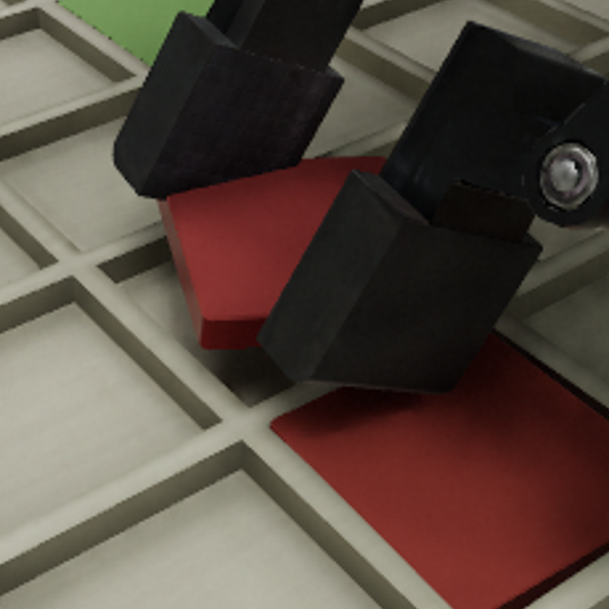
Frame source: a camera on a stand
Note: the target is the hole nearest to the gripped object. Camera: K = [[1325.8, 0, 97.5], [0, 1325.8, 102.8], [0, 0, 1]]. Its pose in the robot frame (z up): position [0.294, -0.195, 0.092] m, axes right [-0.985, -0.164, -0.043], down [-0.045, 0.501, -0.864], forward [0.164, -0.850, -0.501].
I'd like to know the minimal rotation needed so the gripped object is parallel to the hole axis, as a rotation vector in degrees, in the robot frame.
[0, 6, 0]
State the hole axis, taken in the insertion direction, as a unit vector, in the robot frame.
[0.00, 0.00, -1.00]
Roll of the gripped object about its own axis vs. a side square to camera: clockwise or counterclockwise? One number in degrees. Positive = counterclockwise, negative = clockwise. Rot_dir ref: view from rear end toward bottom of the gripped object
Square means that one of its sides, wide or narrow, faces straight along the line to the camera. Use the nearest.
20.6
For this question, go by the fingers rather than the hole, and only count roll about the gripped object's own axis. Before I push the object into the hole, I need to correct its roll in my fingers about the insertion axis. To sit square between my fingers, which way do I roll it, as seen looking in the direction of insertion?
Counterclockwise
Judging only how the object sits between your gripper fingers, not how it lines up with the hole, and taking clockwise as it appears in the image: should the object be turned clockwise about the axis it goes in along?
No
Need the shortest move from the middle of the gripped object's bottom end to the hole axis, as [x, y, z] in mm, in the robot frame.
[2.7, 0.0, 0.0]
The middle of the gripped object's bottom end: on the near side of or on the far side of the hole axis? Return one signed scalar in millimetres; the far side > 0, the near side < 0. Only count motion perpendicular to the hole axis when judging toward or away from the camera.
0
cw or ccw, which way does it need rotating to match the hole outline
ccw
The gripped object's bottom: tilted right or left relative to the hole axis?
Left
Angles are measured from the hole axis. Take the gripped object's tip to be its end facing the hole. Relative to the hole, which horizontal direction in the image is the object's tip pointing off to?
Left
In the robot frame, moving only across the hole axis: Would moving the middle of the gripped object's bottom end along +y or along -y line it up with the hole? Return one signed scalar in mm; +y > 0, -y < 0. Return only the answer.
0
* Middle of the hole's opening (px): x=271, y=283
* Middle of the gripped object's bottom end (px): x=299, y=259
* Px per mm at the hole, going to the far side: 6.0
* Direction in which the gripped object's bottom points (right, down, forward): [-0.05, 0.86, 0.51]
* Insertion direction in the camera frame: [0.04, 0.86, 0.50]
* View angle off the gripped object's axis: 53.5°
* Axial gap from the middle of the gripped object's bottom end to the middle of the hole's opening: 3 mm
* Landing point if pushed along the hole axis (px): x=298, y=285
